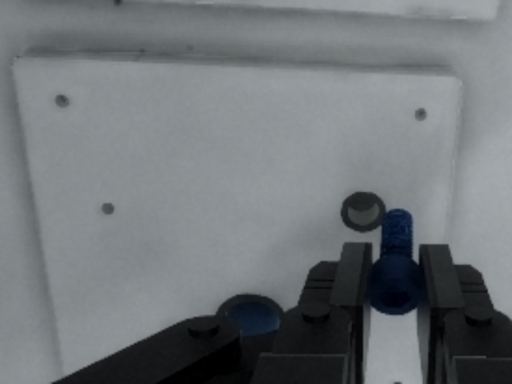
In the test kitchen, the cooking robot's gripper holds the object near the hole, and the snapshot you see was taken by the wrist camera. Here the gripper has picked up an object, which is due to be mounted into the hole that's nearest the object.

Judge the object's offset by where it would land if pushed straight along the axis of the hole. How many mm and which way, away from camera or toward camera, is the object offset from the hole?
1.3 mm toward the camera.
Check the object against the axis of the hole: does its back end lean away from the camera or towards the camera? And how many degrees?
Away, 13°
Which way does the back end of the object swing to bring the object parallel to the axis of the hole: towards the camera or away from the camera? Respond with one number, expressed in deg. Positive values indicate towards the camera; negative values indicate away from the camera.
13
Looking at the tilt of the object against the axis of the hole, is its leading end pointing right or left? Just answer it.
Right
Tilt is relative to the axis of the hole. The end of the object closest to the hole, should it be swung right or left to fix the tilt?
It should be swung left.
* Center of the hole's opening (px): (363, 212)
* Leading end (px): (397, 219)
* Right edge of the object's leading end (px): (412, 217)
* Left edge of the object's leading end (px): (382, 220)
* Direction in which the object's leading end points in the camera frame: [0.02, -0.62, 0.78]
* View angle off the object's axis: 40°
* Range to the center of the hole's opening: 18.9 cm
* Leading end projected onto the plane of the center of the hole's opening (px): (393, 202)
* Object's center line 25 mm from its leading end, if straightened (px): (408, 265)
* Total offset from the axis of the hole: 8.8 mm
